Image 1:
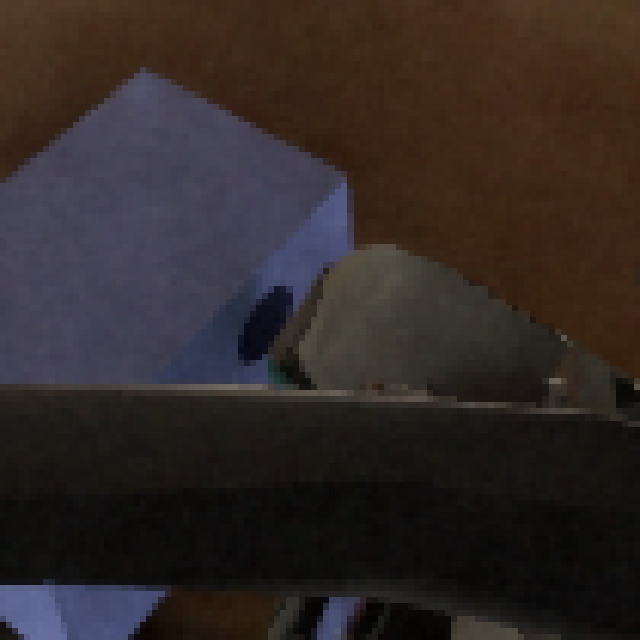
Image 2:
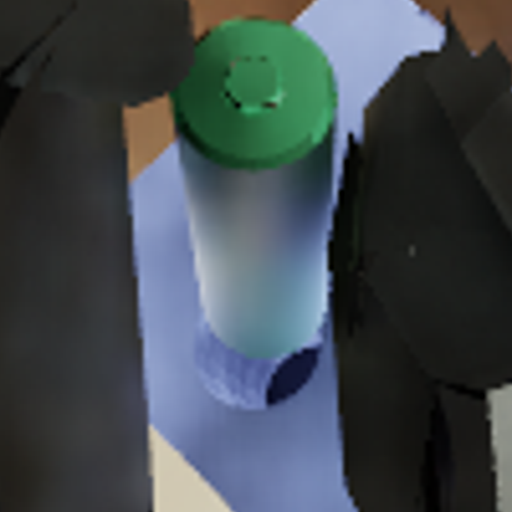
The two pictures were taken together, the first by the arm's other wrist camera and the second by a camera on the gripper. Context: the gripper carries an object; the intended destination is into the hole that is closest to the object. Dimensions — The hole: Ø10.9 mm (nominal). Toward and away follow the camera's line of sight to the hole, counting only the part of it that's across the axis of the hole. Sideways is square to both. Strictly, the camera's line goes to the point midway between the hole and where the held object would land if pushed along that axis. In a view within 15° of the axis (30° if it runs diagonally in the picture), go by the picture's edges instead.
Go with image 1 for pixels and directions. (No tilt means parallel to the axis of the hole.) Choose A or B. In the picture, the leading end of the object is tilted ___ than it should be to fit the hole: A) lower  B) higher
B

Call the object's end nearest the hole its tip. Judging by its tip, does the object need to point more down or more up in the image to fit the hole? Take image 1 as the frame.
down

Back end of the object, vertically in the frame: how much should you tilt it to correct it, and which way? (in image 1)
10.2°, up

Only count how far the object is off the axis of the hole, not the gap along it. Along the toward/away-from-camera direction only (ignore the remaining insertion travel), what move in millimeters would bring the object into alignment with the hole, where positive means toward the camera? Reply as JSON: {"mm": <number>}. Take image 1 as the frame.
{"mm": 3}

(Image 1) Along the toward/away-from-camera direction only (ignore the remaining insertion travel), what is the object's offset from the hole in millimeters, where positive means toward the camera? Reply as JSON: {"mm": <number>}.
{"mm": -3}

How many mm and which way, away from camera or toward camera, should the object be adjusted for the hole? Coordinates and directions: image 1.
3 mm toward the camera.

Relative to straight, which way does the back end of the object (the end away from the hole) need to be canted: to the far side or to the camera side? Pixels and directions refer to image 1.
Camera side

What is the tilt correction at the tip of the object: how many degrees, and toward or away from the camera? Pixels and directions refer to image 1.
7.5° away from the camera
